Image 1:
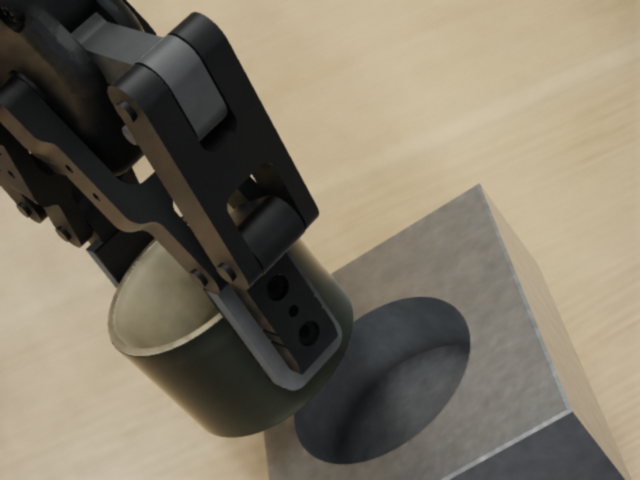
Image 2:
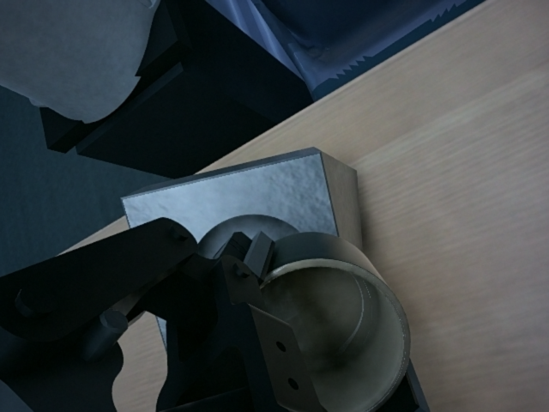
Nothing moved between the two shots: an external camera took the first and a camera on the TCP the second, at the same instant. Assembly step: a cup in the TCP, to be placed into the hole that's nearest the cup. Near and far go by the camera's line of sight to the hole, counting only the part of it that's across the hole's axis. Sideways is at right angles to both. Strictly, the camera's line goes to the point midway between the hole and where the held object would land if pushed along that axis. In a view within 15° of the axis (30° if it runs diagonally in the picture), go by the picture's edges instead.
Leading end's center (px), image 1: (272, 358)
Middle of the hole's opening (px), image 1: (379, 377)
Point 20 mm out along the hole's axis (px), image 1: (341, 333)
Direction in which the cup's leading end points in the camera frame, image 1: [0.55, 0.65, 0.53]
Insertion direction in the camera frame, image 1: [0.55, 0.65, 0.52]
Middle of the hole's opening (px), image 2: (254, 279)
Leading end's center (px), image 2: (310, 299)
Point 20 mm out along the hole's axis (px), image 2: (251, 296)
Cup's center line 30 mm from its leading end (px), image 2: (316, 334)
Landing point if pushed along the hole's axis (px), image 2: (307, 282)
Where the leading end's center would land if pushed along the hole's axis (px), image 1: (312, 400)
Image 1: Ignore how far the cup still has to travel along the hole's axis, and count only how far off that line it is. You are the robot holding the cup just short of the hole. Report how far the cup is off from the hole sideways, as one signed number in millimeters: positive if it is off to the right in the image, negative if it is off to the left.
-18.6 mm
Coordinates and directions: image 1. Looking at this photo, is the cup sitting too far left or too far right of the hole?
It's sitting too far left.
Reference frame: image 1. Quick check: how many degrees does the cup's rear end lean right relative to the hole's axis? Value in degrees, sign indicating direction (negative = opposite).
0.1
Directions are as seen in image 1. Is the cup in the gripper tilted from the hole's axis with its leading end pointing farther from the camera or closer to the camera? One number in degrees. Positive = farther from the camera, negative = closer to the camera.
0.2
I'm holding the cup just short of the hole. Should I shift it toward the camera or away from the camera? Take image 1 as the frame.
I should shift it toward the camera.
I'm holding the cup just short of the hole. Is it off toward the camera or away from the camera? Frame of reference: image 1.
It's off away from the camera.
